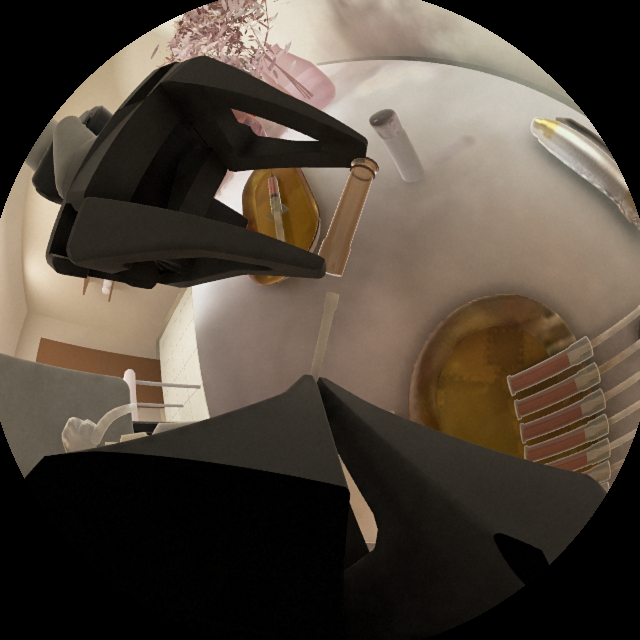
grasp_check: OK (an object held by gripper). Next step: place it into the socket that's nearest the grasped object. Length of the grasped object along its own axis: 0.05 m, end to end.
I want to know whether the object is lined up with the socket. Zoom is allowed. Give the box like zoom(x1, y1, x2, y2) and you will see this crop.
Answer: zoom(250, 230, 400, 380)
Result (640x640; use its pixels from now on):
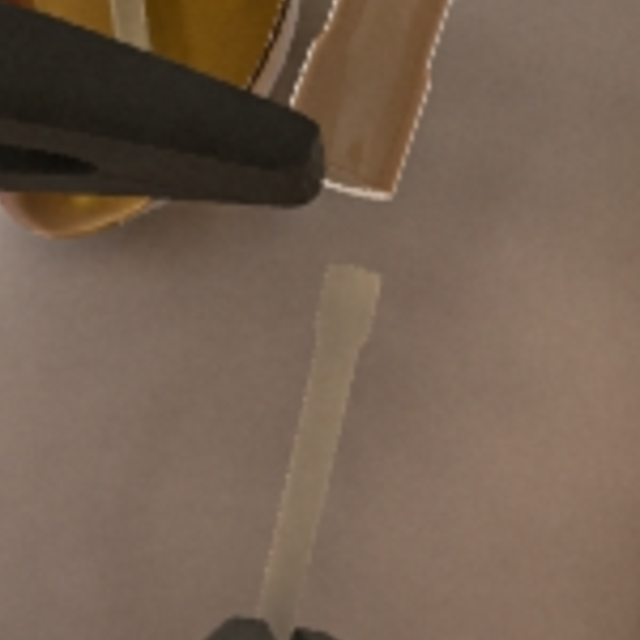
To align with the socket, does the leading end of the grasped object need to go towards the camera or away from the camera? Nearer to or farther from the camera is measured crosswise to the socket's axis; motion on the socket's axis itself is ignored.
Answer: Towards
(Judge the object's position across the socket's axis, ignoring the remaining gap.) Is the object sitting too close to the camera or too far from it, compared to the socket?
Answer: Too far
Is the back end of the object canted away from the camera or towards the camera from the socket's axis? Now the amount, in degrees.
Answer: Away, 4.7 degrees
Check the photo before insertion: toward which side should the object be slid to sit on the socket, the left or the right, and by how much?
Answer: The left, 4 mm
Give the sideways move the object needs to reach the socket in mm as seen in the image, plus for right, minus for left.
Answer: -4 mm
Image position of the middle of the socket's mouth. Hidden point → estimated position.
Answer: (332, 174)
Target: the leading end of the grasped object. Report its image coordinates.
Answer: (355, 266)
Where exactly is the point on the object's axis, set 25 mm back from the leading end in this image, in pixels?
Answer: (284, 580)
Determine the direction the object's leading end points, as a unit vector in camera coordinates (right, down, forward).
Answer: [0.21, -0.97, -0.13]
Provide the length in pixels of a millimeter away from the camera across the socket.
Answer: 2.3
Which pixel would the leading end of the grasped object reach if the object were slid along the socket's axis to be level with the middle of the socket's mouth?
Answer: (377, 194)
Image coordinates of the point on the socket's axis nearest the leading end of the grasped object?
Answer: (310, 249)
